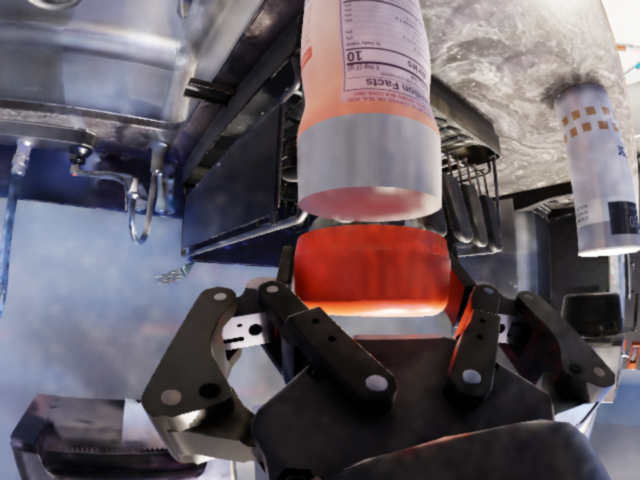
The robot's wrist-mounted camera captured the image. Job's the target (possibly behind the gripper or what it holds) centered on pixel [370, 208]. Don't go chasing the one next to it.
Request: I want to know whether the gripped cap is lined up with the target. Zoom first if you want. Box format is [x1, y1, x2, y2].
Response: [250, 130, 520, 400]
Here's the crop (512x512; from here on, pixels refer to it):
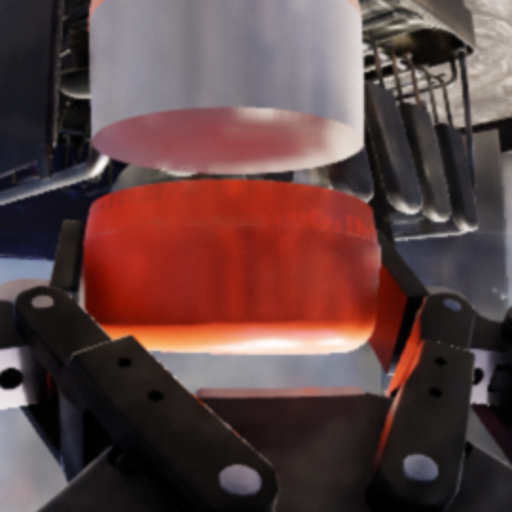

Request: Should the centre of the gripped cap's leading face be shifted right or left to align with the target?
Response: left

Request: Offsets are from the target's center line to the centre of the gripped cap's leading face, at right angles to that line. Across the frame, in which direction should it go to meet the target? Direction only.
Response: left

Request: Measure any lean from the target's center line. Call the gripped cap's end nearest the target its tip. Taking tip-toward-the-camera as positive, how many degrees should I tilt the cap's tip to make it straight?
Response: 4.0 degrees

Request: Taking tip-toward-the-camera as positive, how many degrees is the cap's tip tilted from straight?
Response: -4.0 degrees

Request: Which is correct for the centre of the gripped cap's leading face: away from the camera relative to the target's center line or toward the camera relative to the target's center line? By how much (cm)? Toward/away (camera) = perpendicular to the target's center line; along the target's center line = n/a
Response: away, 0.91 cm
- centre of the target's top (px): (227, 148)
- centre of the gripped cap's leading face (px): (231, 215)
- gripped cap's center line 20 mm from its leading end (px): (230, 293)
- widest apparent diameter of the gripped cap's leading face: 283 px
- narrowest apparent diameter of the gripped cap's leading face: 60 px
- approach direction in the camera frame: [0.03, -0.99, 0.14]
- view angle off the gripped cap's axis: 78.4°
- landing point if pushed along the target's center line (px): (231, 156)
